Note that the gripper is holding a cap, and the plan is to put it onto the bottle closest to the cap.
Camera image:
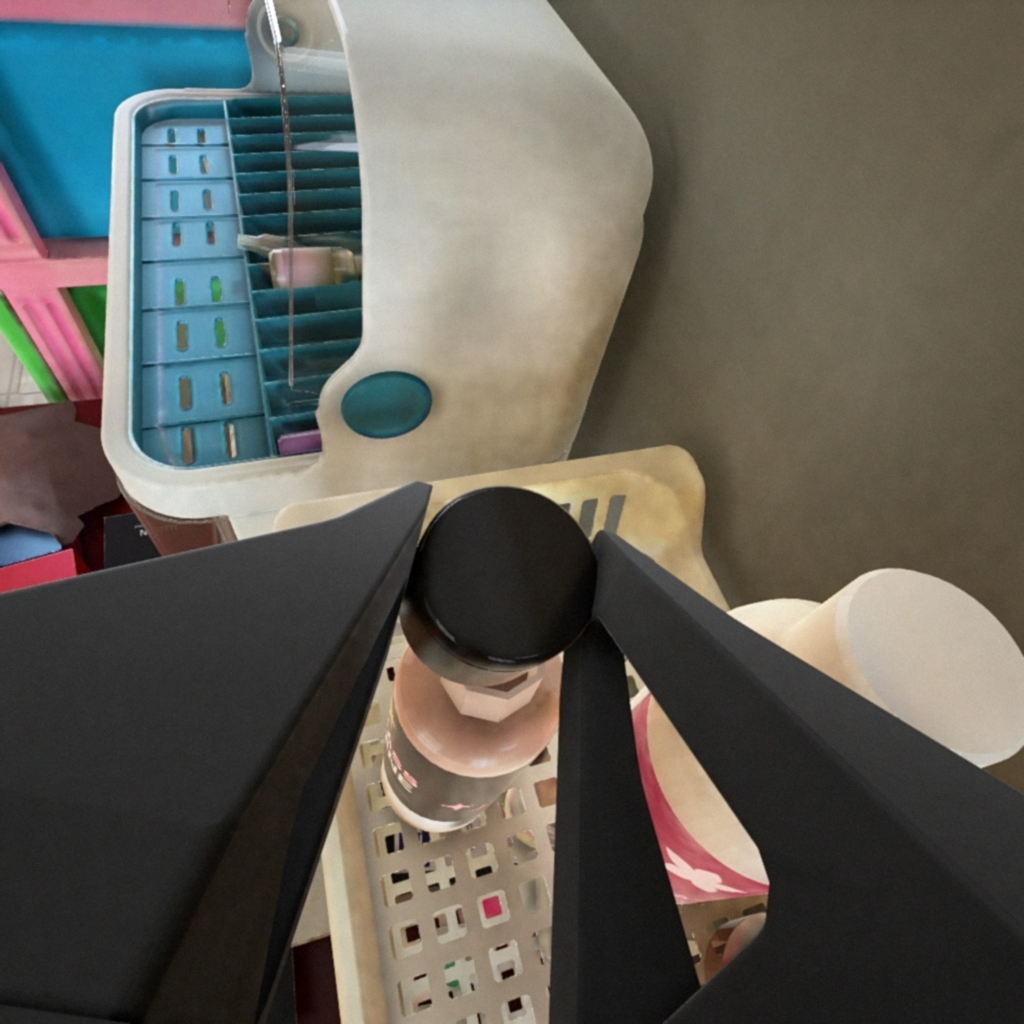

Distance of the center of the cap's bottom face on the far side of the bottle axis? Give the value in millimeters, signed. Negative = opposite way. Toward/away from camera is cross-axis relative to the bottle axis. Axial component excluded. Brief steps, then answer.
Bottom at (479, 604), bottle at (497, 647)
Gap along the axis ≈ 26.6 mm
Pushed straight on, it lands at (465, 661)
Its miss has a component of 23.3 px towards the camera
Scale that way ≈ 4.71 px/mm
Offset = 23.3 / 4.71 = 4.9 mm
Final answer: -4.9
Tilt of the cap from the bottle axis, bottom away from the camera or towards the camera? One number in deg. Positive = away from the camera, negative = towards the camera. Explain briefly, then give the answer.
Bottom at (479, 604)
10 mm back along its center line: (491, 587)
If it were straight, that would be at (486, 576)
The difference has a component of 9.3 px towards the camera
At about 5.86 px/mm, that's 9.3 / 5.86 = 1.6 mm
Its back end leans asin(1.6 / 10) = 9° that way, so its bottom points away from the camera
Final answer: 9
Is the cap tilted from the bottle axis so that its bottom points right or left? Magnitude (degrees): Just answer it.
7° left
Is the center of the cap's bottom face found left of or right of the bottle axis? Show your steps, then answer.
Bottom at (479, 604), bottle at (497, 647)
Gap along the axis ≈ 26.6 mm
Pushed straight on, it lands at (465, 661)
Its miss has a component of 26.8 px left
Scale that way ≈ 4.95 px/mm
Offset = 26.8 / 4.95 = 5.4 mm
Final answer: left
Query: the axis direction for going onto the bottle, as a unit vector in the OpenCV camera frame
[-0.15, 0.55, 0.82]
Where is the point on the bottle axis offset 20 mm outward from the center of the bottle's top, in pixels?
(512, 604)
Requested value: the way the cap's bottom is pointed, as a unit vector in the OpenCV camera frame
[-0.23, 0.38, 0.90]
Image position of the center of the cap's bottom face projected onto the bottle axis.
(518, 588)
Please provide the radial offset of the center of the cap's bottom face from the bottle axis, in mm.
7.3
